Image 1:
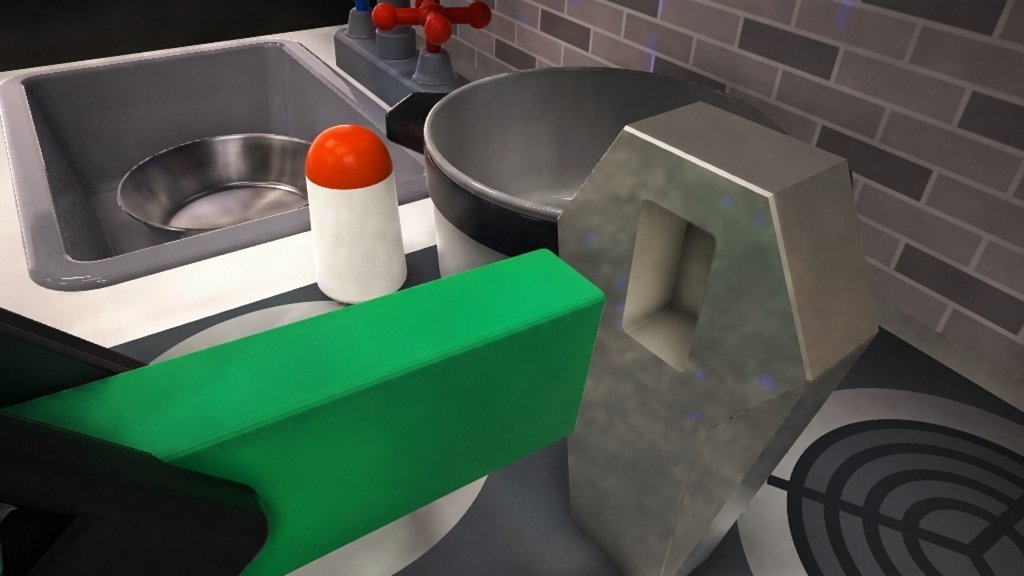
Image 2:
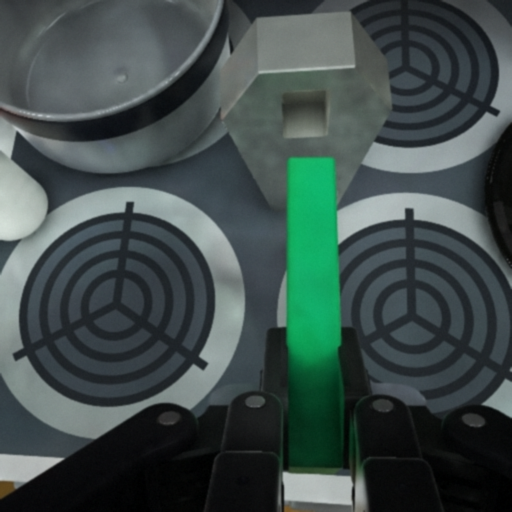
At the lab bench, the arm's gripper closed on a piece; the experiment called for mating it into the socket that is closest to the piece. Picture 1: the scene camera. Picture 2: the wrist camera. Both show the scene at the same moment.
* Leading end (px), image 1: x=562, y=341
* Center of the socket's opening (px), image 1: x=664, y=288
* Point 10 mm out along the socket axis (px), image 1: x=624, y=309
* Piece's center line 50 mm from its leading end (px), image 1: x=244, y=468
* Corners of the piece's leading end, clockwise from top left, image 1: x=546, y=243, x=611, y=293, x=577, y=434, x=524, y=380
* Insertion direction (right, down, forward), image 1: [0.78, -0.35, 0.51]
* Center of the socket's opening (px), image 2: x=305, y=115
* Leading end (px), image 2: x=309, y=179
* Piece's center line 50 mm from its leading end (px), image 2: x=311, y=327
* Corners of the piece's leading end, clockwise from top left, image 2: x=286, y=155, x=335, y=155, x=329, y=200, x=286, y=200
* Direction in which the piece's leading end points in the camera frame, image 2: [0.02, -0.92, 0.39]
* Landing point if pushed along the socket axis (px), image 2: x=305, y=115
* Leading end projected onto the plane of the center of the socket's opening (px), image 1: x=663, y=289
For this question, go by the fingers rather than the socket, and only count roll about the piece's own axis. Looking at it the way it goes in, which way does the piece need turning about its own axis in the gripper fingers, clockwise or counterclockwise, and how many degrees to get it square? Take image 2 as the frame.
2° counterclockwise
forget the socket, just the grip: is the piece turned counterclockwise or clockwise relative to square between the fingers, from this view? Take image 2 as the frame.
clockwise
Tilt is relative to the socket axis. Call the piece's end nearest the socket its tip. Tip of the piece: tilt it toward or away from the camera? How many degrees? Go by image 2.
Toward, 5°
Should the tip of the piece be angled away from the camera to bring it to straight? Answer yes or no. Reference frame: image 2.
no
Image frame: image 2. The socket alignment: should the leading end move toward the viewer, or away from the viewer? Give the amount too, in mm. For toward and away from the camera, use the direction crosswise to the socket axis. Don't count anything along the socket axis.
0 mm
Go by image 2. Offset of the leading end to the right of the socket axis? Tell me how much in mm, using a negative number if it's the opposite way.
0
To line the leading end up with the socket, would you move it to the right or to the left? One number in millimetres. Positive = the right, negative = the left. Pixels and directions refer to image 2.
0
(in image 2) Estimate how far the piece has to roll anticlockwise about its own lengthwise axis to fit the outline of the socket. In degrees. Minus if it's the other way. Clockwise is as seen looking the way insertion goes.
1
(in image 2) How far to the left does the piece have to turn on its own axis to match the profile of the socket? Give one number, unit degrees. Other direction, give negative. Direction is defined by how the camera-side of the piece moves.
1
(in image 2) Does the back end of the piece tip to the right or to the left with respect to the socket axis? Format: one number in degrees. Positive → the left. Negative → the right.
2
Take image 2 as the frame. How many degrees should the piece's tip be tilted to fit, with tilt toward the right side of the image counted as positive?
-2°
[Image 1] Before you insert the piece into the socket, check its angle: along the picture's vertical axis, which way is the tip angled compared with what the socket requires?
Down
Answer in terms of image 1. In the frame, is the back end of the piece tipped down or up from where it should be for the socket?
up
